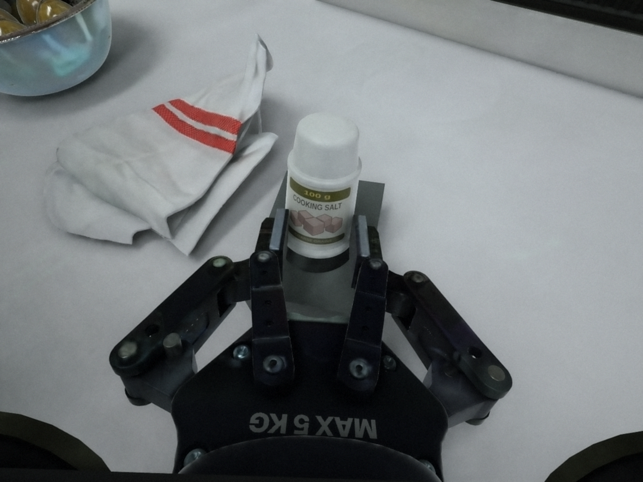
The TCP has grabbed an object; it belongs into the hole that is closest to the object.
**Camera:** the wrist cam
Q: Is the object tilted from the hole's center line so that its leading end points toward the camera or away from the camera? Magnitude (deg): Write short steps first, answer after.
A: Leading end at (317, 231)
50 mm back along its center line: (324, 161)
If it were straight, that would be at (311, 173)
The difference has a component of 11.8 px away from the camera
At about 1.46 px/mm, that's 11.8 / 1.46 = 8.1 mm
Its back end leans asin(8.1 / 50) = 9° that way, so its leading end points toward the camera
Final answer: toward, 9°
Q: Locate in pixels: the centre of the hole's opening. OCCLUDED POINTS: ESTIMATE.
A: (318, 238)
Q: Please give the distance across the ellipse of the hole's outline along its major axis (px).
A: 78 px
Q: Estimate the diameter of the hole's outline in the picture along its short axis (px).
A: 65 px
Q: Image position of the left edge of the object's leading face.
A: (280, 231)
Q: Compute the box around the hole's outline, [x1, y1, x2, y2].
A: [279, 207, 357, 272]
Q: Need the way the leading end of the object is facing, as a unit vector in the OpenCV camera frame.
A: [-0.08, 0.68, 0.73]
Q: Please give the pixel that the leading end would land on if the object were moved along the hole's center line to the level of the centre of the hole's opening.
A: (318, 238)
